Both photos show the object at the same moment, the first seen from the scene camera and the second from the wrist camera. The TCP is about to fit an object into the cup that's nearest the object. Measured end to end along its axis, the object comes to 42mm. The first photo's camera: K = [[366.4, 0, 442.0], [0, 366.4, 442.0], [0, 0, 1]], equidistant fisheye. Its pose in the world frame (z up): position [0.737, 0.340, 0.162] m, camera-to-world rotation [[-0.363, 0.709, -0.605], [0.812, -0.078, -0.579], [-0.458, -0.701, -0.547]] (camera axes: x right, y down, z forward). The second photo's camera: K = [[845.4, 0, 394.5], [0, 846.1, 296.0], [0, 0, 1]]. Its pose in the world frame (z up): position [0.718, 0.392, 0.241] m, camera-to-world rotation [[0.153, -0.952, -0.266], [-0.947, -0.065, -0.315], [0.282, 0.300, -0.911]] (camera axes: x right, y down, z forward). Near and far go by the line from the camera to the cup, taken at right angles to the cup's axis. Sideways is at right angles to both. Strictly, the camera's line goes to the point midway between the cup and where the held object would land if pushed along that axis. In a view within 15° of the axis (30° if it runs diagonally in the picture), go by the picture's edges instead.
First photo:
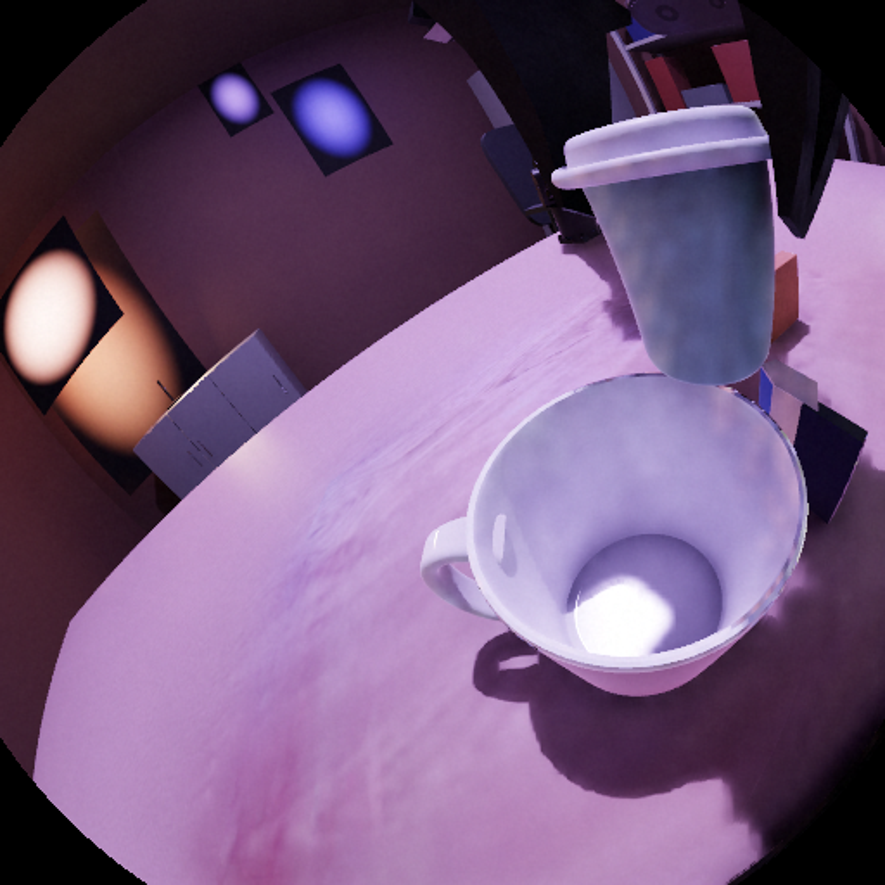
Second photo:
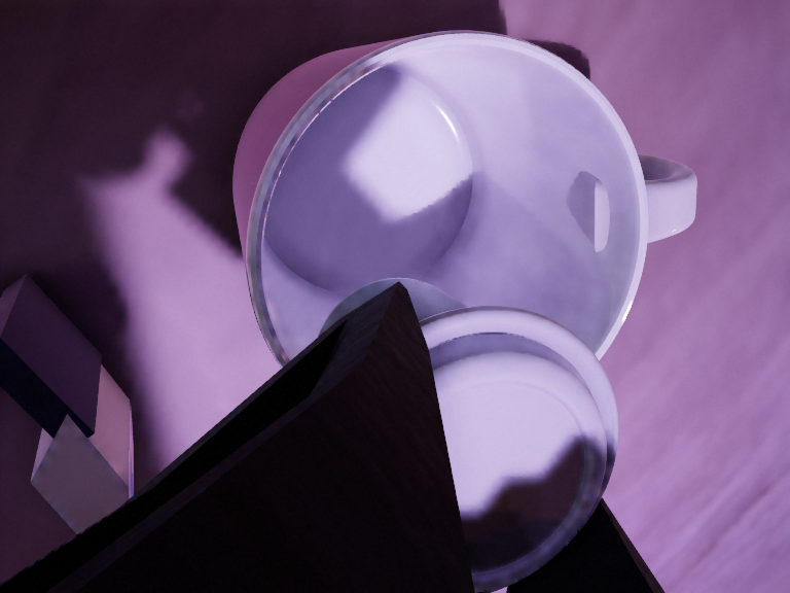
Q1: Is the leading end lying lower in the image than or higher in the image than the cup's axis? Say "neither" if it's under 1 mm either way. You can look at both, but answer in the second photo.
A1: lower

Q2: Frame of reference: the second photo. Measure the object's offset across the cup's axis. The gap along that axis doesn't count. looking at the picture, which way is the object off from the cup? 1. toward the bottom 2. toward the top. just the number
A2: 1

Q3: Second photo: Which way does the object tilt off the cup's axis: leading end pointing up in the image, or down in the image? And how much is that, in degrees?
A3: 0 degrees

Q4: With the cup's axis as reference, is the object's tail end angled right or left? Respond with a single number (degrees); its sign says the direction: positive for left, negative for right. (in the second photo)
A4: 0
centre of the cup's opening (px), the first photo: (630, 479)
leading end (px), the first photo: (707, 350)
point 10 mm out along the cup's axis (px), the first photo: (624, 446)
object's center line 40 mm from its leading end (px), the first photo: (658, 128)
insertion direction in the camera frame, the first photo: [0.46, 0.70, 0.55]
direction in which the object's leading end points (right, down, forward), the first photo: [0.45, 0.70, 0.55]
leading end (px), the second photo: (389, 349)
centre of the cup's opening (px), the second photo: (463, 255)
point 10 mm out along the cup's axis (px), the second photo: (483, 269)
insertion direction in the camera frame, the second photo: [-0.28, -0.30, 0.91]
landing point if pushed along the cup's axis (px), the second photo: (355, 306)
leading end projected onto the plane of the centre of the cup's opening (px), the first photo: (710, 435)
